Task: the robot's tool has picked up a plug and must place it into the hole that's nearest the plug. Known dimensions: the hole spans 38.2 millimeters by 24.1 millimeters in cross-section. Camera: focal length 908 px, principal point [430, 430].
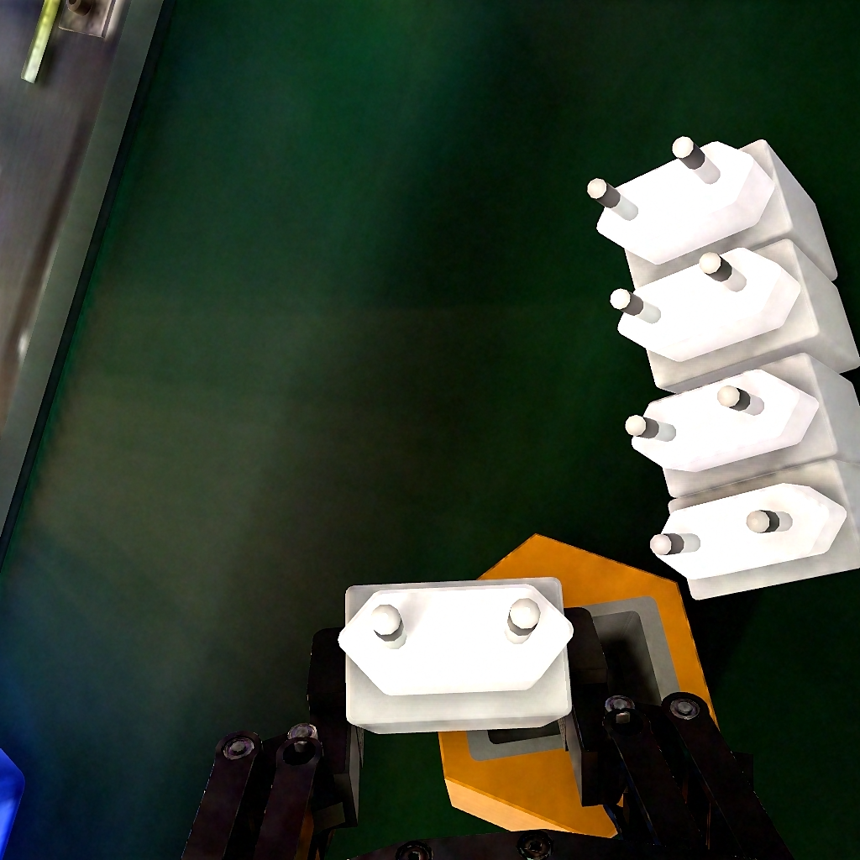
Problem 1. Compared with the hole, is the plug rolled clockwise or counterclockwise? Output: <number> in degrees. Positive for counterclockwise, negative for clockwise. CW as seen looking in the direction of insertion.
-6
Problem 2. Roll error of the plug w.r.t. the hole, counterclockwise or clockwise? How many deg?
6 deg clockwise
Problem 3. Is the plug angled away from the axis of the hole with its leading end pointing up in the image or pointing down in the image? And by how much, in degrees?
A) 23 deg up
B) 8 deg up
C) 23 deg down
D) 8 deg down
B
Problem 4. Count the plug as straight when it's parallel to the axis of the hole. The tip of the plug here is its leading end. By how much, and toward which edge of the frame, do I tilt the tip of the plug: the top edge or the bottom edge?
8° toward the bottom edge
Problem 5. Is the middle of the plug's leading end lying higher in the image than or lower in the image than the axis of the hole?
Lower
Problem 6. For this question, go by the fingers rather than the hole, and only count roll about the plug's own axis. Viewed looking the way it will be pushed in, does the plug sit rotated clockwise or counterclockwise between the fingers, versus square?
clockwise
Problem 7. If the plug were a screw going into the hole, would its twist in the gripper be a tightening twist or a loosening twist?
It would be a tightening twist of 3 degrees.
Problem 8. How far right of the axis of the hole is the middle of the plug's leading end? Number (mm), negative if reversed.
-24
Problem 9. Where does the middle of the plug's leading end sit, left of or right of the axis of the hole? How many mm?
24 mm left
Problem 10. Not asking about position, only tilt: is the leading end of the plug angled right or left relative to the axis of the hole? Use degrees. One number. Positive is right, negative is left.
-1
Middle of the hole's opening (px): [566, 675]
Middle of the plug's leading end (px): [456, 675]
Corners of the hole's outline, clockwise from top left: [471, 635], [638, 609], [666, 717], [489, 745]
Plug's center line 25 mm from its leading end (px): [456, 663]
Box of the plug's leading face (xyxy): [370, 619, 546, 734]
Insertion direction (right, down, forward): [0.05, 0.48, 0.88]
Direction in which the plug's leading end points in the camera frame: [0.03, 0.35, 0.94]
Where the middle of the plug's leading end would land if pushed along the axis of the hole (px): [457, 680]
